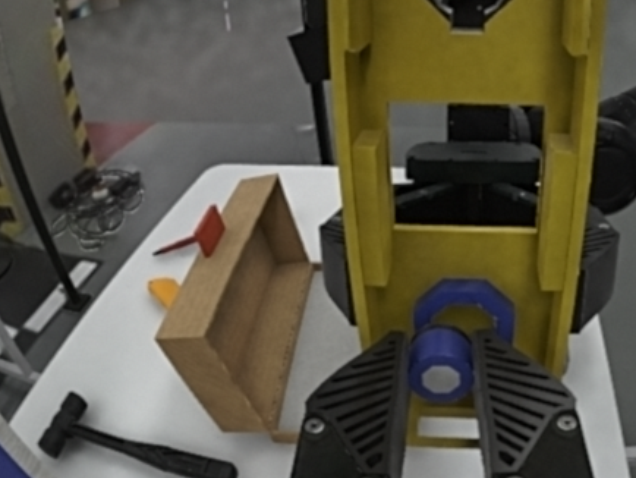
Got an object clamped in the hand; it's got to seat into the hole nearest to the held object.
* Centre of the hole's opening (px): [463, 331]
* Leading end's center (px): [440, 343]
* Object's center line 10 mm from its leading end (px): [440, 361]
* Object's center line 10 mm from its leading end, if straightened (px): [438, 362]
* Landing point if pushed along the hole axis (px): [440, 338]
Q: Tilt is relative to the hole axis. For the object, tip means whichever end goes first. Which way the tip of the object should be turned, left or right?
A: It should be turned to the right.
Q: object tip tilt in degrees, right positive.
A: -4
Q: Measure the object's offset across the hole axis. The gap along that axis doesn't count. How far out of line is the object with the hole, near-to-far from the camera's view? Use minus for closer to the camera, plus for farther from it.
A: +4.5 mm
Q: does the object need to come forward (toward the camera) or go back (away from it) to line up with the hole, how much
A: forward, 4.5 mm
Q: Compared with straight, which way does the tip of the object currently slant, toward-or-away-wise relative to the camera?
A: Away from the camera
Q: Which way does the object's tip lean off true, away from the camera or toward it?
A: Away
